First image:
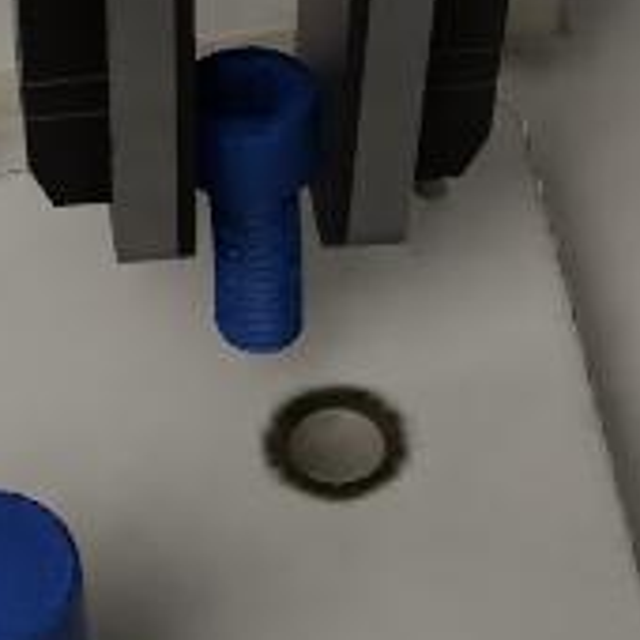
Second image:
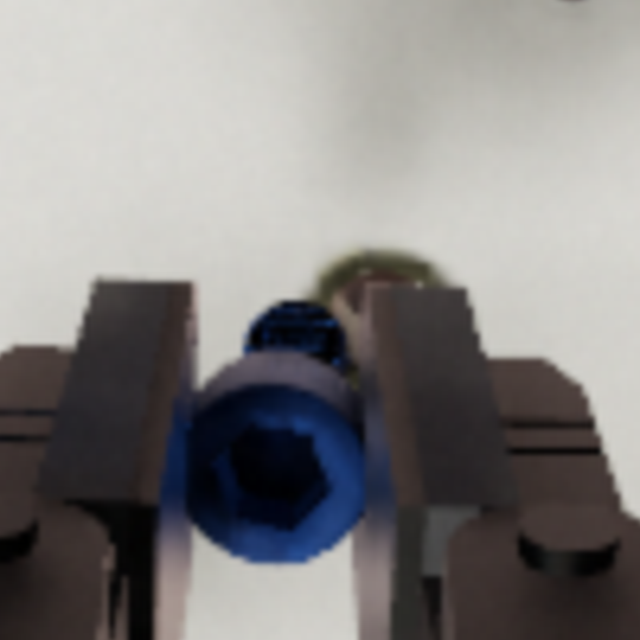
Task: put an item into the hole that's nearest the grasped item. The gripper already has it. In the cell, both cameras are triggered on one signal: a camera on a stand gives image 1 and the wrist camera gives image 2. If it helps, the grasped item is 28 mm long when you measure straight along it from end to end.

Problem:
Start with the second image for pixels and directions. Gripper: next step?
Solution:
Tilt the item's tail end 7° farther from the camera, pivoting on its leading end. Shift the item 6.3 mm right and 3.0 mm farther from the camera. Then slide it straight in.
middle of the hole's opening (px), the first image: (336, 442)
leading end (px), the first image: (259, 324)
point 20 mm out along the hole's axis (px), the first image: (327, 307)
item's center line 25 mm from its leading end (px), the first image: (247, 115)
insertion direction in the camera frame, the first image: [0.17, 0.64, 0.75]
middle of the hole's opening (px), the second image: (383, 324)
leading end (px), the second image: (297, 348)
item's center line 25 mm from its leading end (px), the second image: (275, 460)
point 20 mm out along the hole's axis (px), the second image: (368, 431)
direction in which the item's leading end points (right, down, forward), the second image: [0.11, -0.16, 0.98]
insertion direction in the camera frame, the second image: [0.15, -0.27, 0.95]
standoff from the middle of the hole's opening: 14.2 mm
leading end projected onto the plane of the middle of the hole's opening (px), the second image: (313, 277)
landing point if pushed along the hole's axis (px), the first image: (268, 418)
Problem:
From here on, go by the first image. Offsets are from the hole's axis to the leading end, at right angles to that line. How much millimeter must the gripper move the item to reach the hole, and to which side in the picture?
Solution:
6.1 mm to the right
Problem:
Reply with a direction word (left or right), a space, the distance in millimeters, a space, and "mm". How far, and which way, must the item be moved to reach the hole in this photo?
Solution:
right 6.1 mm
